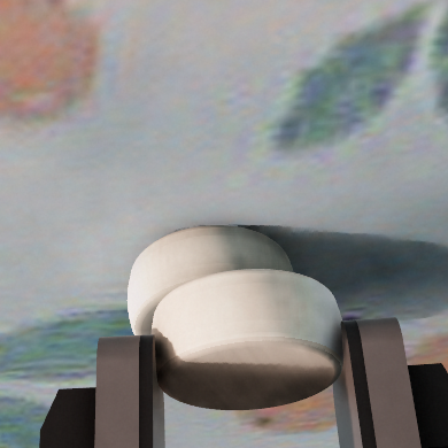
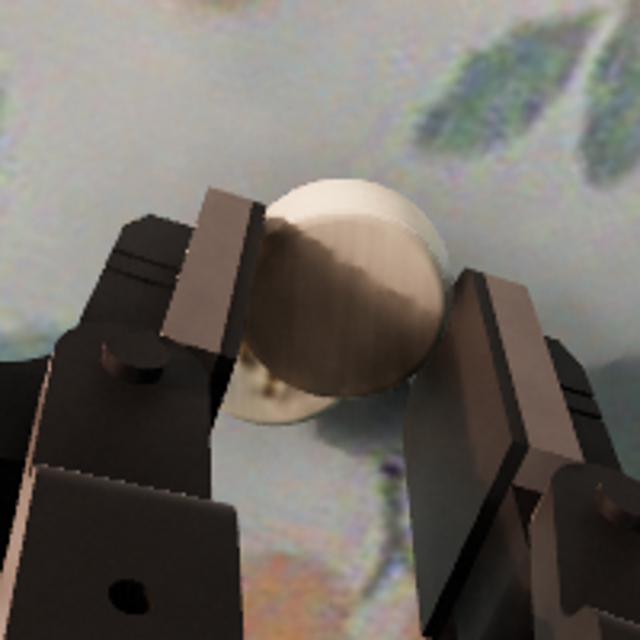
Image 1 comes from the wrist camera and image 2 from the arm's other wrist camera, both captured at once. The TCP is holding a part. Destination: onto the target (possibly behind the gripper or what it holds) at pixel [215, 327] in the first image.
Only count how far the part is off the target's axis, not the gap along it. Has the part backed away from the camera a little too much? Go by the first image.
No
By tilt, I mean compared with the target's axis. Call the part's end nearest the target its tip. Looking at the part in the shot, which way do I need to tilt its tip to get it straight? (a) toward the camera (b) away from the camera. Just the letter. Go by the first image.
b
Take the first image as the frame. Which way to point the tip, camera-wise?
Away from the camera.
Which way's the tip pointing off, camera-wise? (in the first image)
Toward the camera.
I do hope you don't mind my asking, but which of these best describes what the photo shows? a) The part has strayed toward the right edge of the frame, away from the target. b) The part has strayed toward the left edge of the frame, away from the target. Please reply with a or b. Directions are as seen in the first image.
a
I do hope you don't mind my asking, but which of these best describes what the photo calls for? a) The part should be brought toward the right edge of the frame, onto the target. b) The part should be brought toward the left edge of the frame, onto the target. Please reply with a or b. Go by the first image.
b
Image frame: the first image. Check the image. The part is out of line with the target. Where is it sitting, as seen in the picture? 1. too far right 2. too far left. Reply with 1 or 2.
1
